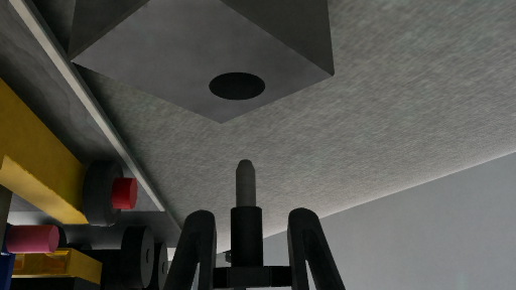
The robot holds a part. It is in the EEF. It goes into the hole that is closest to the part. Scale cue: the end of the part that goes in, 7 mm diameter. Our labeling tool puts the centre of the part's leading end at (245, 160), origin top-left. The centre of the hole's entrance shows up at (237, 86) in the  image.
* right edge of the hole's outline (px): (265, 86)
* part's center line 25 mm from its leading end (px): (247, 273)
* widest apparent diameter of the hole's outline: 56 px
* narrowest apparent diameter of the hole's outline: 28 px
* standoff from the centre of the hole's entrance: 15.3 mm
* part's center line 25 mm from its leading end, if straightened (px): (247, 272)
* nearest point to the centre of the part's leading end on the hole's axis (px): (237, 149)

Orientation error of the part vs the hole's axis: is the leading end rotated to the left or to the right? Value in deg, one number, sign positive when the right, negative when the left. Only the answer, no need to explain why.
0

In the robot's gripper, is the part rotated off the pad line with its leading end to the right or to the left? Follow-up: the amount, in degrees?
0°

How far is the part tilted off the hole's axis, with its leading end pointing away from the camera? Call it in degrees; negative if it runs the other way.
-6

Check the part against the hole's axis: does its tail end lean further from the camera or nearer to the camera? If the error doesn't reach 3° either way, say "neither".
further

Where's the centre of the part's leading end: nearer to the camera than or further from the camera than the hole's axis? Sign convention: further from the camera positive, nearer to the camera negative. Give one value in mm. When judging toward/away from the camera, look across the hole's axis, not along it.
6.9

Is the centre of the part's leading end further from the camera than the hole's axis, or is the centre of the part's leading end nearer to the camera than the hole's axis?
further
